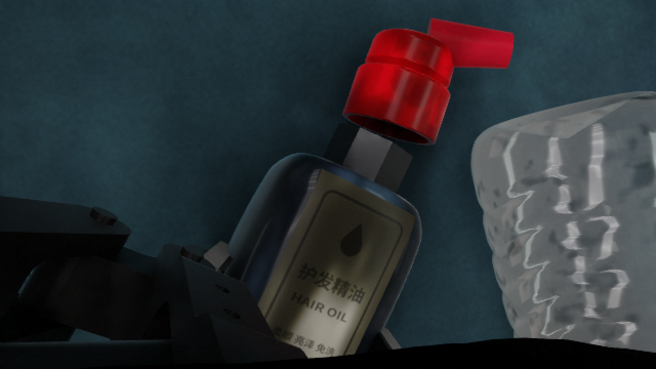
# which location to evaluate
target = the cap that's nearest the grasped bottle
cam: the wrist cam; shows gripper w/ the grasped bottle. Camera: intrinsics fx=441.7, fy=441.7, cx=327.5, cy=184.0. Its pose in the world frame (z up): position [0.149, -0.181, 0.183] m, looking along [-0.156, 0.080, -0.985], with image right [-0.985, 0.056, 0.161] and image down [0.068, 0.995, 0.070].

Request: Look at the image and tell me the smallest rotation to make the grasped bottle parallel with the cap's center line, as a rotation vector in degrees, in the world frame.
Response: [-1, 0, 8]
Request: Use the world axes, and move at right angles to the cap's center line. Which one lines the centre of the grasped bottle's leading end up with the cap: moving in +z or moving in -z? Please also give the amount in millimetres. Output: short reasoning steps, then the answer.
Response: Move right ≈ 2.4 mm, along [-0.90, 0.36, 0.25]
Move away from the camera ≈ 8.7 mm, along [-0.23, 0.11, -0.97]
z: 2.4 × 0.25 + 8.7 × -0.97 = -7.8 mm
Final answer: -z, 7.8 mm
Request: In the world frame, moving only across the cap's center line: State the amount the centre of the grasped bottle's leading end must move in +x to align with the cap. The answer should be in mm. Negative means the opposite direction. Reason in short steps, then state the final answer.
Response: Move right ≈ 2.4 mm, along [-0.90, 0.36, 0.25]
Move away from the camera ≈ 8.7 mm, along [-0.23, 0.11, -0.97]
x: 2.4 × -0.9 + 8.7 × -0.23 = -4.2 mm
Final answer: -4.2
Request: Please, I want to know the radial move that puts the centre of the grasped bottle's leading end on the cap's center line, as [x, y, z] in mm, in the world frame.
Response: [-4.1, 1.8, -7.9]
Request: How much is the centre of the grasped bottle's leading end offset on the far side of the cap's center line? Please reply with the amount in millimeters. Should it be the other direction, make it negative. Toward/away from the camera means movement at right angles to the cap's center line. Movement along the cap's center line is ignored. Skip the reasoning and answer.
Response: -8.7
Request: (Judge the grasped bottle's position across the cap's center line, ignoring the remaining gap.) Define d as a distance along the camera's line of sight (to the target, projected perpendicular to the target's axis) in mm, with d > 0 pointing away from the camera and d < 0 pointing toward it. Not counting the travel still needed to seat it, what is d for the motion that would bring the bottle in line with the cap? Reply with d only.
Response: 8.7
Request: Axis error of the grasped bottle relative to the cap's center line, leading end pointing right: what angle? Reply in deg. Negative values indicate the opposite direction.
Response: 7
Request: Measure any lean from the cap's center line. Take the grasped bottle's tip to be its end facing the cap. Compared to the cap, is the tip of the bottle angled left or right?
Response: Right.
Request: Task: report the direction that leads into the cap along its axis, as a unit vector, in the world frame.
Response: [-0.38, -0.93, -0.02]
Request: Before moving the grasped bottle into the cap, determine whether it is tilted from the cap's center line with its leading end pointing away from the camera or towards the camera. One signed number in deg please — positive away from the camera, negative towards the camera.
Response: 3
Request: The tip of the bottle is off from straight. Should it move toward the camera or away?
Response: toward
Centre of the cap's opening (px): (387, 129)
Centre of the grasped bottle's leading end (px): (375, 142)
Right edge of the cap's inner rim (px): (428, 142)
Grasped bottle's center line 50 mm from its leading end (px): (304, 289)
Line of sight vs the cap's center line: 81°
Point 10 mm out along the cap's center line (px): (378, 158)
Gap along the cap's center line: 6.4 mm
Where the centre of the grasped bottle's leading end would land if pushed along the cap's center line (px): (382, 123)
